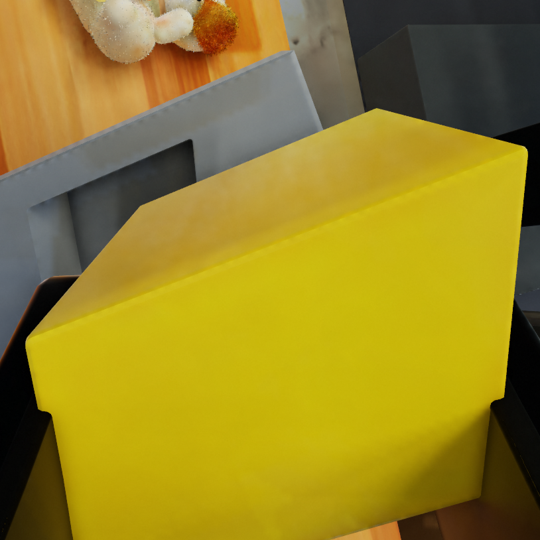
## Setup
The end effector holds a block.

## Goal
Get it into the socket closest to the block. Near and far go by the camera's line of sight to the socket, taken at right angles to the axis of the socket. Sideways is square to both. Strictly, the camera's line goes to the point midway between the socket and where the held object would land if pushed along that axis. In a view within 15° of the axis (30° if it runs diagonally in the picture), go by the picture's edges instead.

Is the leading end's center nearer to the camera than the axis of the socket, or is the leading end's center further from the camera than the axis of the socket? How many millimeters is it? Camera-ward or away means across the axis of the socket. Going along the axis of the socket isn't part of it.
Nearer, 19.6 mm

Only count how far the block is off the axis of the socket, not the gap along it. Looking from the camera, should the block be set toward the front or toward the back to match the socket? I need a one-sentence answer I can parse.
It should be set toward the back.

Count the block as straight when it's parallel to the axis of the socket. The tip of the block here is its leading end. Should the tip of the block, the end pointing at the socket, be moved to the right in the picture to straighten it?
No

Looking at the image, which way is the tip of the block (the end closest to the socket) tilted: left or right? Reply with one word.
right

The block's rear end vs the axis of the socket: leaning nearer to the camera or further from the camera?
Nearer

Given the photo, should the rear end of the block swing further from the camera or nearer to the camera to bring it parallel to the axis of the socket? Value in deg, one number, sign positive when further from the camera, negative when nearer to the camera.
2

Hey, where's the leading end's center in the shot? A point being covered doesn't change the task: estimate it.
[258, 248]

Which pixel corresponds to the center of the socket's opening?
[116, 239]

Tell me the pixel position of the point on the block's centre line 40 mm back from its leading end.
[265, 419]

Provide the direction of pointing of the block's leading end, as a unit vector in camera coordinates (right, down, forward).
[0.04, -0.28, 0.96]

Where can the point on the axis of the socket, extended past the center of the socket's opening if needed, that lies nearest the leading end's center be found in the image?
[75, 300]

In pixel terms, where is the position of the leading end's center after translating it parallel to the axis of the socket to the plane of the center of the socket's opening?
[255, 198]
